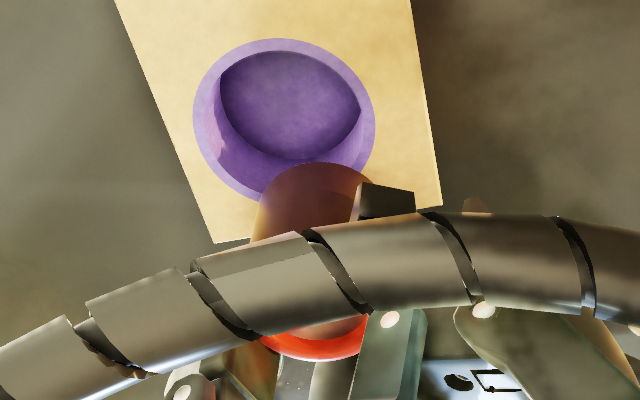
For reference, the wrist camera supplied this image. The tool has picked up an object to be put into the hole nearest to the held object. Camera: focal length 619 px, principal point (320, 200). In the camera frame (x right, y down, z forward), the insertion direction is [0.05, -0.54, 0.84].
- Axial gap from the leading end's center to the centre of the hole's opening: 0 mm
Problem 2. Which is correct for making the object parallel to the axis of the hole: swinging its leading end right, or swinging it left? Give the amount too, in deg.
0.3° left
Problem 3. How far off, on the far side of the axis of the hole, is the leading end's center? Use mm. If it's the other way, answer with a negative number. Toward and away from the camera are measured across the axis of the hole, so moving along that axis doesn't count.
27
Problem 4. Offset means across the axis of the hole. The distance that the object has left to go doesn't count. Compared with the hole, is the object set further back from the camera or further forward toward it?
Further back
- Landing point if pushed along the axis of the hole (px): (323, 217)
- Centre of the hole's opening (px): (283, 129)
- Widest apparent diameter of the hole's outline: 161 px
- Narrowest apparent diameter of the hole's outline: 145 px
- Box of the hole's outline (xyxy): [204, 50, 363, 197]
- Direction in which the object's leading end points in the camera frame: [0.06, -0.55, 0.84]
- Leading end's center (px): (323, 218)
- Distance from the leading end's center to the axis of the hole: 30 mm
